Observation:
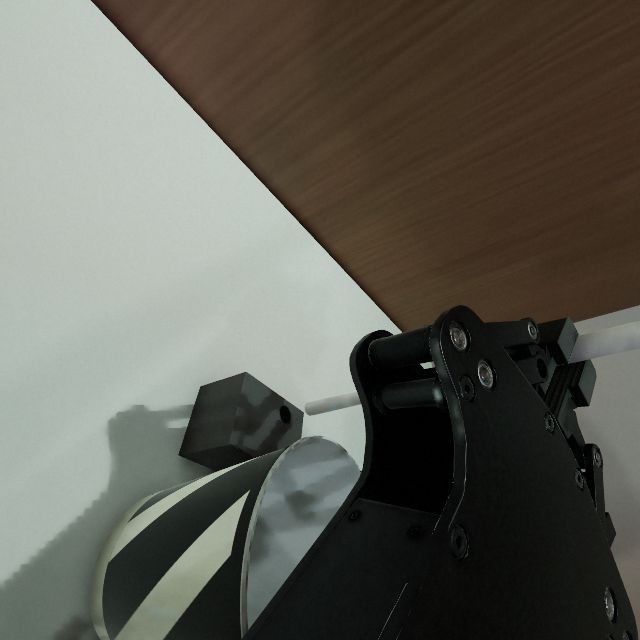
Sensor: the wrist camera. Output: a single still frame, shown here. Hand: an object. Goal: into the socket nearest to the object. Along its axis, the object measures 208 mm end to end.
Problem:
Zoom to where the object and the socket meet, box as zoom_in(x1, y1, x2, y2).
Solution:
zoom_in(240, 350, 350, 460)
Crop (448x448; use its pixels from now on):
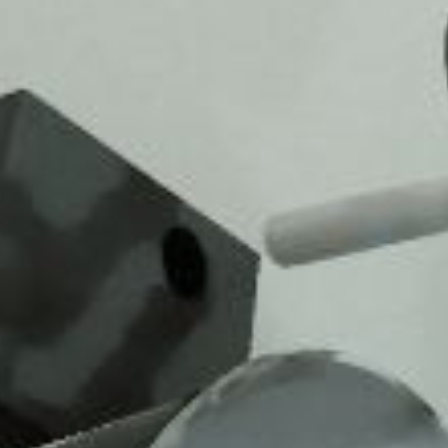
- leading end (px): (282, 240)
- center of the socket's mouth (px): (184, 262)
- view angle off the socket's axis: 54°
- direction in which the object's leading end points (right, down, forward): [-0.68, 0.31, 0.66]
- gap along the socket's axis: 21 mm
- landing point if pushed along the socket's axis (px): (162, 268)
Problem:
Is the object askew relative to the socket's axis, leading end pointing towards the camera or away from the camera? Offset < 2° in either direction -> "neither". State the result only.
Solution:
away
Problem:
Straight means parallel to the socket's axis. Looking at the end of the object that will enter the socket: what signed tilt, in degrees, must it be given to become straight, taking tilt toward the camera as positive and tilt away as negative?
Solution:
15°
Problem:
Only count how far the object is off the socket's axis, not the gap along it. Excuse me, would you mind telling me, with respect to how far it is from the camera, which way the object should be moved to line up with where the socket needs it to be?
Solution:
Farther from the camera
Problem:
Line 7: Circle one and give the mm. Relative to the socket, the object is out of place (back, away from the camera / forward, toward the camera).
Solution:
Forward, toward the camera, 5 mm
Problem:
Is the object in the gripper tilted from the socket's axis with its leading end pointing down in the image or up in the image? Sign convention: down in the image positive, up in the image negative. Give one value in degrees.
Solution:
0
